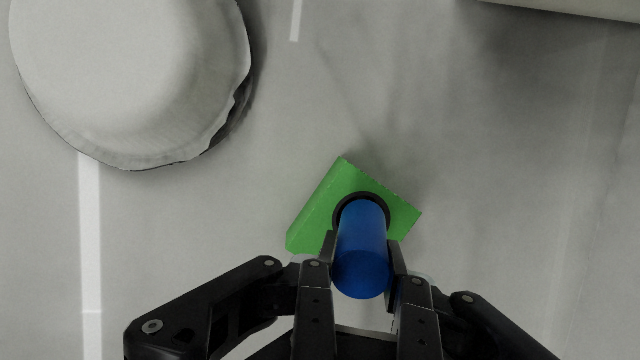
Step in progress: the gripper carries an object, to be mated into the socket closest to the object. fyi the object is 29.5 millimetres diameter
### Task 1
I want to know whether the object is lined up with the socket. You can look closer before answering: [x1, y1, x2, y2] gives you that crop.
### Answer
[300, 150, 450, 300]
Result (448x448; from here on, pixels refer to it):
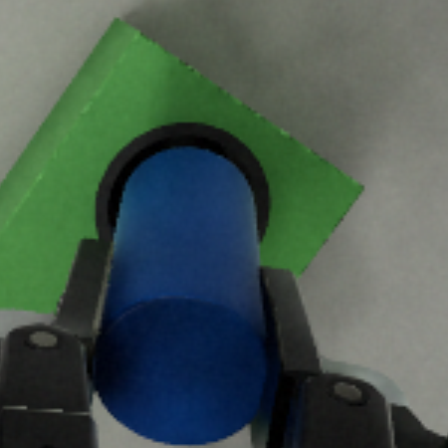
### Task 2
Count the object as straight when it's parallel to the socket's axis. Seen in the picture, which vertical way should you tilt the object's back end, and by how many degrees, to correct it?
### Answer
Up, 9°
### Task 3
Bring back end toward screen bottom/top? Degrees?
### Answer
Toward screen top, 9°
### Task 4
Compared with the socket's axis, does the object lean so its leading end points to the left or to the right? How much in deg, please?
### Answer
14° right
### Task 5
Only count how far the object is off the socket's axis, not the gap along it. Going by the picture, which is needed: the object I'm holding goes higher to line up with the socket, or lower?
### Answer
lower
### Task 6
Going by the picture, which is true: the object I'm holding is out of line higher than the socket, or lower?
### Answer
higher
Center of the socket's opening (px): (183, 209)
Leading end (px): (187, 206)
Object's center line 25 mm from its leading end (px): (184, 262)
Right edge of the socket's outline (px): (257, 207)
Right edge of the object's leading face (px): (254, 211)
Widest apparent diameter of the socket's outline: 152 px
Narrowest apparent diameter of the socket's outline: 143 px
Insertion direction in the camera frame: [-0.09, -0.17, 0.98]
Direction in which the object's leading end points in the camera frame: [0.15, -0.33, 0.93]
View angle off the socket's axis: 22°
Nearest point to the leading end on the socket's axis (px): (187, 215)
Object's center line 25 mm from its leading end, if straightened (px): (215, 244)
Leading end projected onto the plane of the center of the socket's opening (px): (183, 200)
